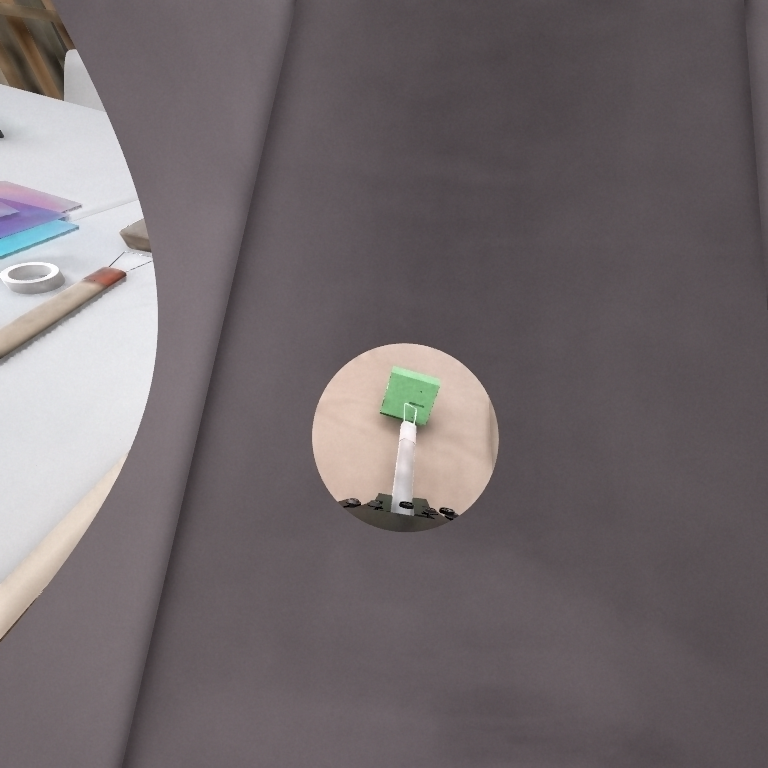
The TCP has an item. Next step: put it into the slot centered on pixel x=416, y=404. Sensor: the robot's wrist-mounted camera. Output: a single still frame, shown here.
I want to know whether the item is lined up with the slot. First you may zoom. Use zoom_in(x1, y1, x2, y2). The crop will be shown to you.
zoom_in(350, 370, 450, 470)
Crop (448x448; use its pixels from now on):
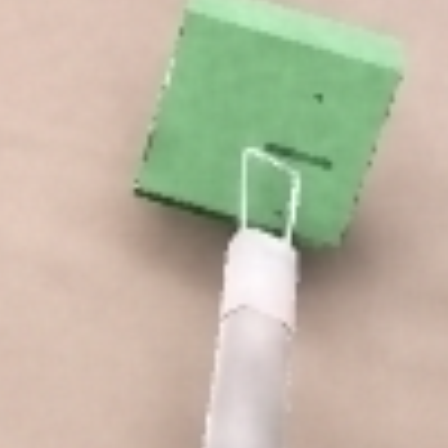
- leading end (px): (271, 158)
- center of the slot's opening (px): (298, 156)
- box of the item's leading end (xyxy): [245, 143, 298, 172]
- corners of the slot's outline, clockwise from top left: (265, 141), (334, 161), (331, 170), (262, 150)
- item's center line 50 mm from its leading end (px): (255, 341)
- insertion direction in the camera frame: [0.12, -0.38, 0.92]
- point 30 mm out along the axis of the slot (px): (295, 234)
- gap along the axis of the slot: 1.3 mm
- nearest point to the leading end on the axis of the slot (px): (298, 159)
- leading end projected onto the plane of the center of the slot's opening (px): (272, 155)
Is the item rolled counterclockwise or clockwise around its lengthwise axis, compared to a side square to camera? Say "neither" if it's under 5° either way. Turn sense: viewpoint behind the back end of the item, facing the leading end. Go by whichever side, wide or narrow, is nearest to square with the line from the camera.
clockwise
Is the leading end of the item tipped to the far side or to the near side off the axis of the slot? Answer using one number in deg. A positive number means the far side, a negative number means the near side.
-9
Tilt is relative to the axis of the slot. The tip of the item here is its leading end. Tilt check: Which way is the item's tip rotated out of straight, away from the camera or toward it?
The tip is rotated 9° toward the camera.
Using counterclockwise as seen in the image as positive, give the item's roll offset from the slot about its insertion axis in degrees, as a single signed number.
-14
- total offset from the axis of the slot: 5.1 mm
